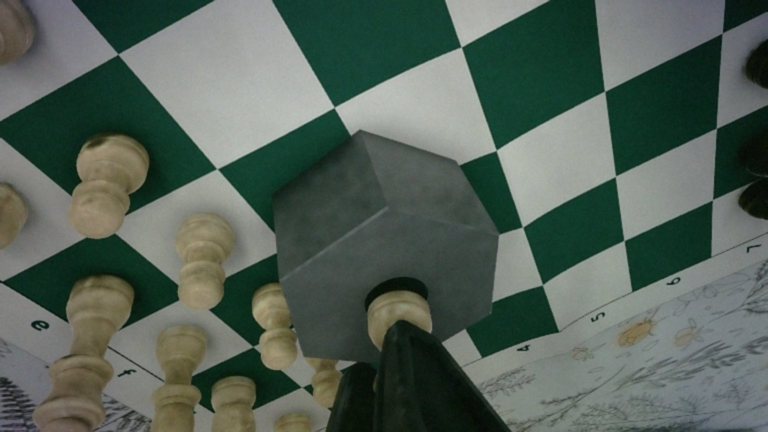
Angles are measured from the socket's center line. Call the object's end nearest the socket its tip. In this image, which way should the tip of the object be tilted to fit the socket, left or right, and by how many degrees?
Left, 8 degrees

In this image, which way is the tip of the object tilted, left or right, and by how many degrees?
Right, 8 degrees

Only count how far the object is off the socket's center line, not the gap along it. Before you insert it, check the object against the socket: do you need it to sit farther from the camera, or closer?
Closer

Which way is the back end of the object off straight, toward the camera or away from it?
Toward the camera, by 7°.

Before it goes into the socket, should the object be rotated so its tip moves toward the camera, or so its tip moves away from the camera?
It should be rotated so its tip moves toward the camera.
